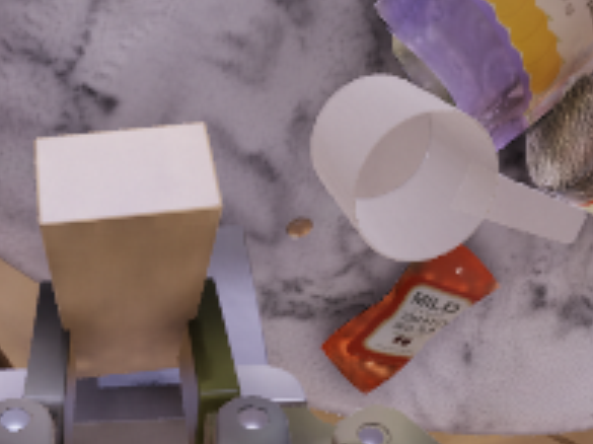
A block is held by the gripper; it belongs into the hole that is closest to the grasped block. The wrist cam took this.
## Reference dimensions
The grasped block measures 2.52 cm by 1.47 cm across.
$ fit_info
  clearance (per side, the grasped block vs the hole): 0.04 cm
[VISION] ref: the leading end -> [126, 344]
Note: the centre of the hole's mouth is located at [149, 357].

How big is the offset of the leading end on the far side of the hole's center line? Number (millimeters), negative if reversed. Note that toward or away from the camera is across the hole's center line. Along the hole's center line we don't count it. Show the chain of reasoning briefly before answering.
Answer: Leading end at [126, 344], hole at [149, 357]
Gap along the axis ≈ 9.9 mm
Pushed straight in, it lands at [126, 364]
Its miss has a component of 6.6 px nearer to the camera
Scale that way ≈ 3.51 px/mm
Offset = 6.6 / 3.51 = 1.9 mm
So: -1.9

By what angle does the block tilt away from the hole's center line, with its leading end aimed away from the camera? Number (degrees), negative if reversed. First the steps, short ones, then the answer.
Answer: Leading end at [126, 344]
50 mm back along its center line: [126, 250]
If it were straight, that would be at [120, 200]
The difference has a component of 46.0 px nearer to the camera
At about 4.37 px/mm, that's 46.0 / 4.37 = 10.5 mm
Its rear end leans asin(10.5 / 50) = 12° that way, so its leading end points further from the camera
So: 12

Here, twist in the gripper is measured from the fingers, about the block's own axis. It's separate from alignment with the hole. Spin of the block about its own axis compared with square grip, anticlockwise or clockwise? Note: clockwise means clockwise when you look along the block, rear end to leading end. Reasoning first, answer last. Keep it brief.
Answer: Across its leading end, its midline runs from [72, 349] to [179, 338]
Square in the fingers, that would run from [71, 344] to [180, 342]
So it's rolled about 5° anticlockwise
So: Anticlockwise

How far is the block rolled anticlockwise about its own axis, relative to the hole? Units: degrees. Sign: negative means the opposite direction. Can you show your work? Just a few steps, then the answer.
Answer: Across its leading end, its midline runs from [72, 349] to [179, 338]
Matched to the hole, that would run from [71, 346] to [180, 341]
So it's rolled about 4° anticlockwise
So: 4

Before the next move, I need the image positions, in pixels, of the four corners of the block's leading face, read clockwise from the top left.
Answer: [69, 320], [175, 309], [184, 367], [74, 379]

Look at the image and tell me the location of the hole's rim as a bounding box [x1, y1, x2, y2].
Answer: [95, 328, 204, 387]
